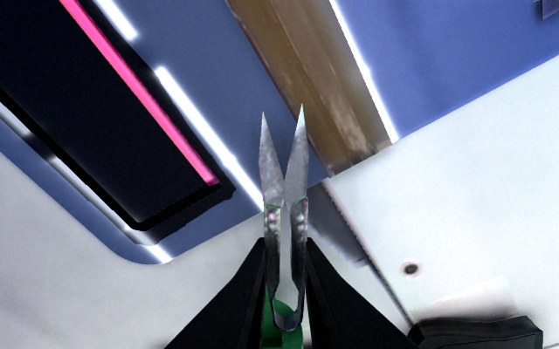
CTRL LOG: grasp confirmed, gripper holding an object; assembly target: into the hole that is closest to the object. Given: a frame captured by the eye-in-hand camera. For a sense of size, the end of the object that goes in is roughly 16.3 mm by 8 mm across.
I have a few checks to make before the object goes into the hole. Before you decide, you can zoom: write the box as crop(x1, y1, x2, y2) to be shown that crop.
crop(190, 179, 360, 349)
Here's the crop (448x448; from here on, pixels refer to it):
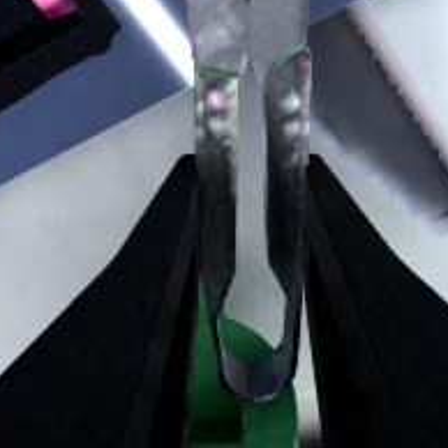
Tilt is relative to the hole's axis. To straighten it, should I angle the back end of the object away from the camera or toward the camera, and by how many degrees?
Toward the camera, 4.3 degrees
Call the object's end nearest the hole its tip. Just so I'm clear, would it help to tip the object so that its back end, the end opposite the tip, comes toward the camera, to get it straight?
Yes
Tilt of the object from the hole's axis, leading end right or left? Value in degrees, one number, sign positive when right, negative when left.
+0.4
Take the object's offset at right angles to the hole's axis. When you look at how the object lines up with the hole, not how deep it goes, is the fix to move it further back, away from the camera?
Yes
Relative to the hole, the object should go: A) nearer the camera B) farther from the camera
B
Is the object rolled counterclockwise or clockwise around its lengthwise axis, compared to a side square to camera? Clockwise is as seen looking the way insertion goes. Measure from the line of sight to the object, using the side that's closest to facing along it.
Counterclockwise
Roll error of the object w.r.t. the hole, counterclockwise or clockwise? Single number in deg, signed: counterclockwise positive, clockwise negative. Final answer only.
+6.4
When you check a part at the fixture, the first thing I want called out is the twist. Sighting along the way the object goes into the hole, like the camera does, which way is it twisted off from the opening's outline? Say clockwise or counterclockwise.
counterclockwise
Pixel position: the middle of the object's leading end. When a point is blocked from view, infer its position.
[255, 383]
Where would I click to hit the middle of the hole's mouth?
[188, 407]
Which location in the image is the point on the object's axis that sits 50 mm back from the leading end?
[254, 171]
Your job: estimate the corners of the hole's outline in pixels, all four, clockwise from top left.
[139, 374], [242, 373], [243, 444], [128, 444]
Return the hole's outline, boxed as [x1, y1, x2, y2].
[128, 373, 243, 444]
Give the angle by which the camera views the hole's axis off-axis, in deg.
32.3°
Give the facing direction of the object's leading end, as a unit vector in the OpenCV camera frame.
[0.02, 0.95, 0.31]
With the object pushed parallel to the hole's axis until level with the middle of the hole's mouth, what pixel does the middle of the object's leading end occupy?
[255, 408]
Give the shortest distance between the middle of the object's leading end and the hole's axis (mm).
14 mm
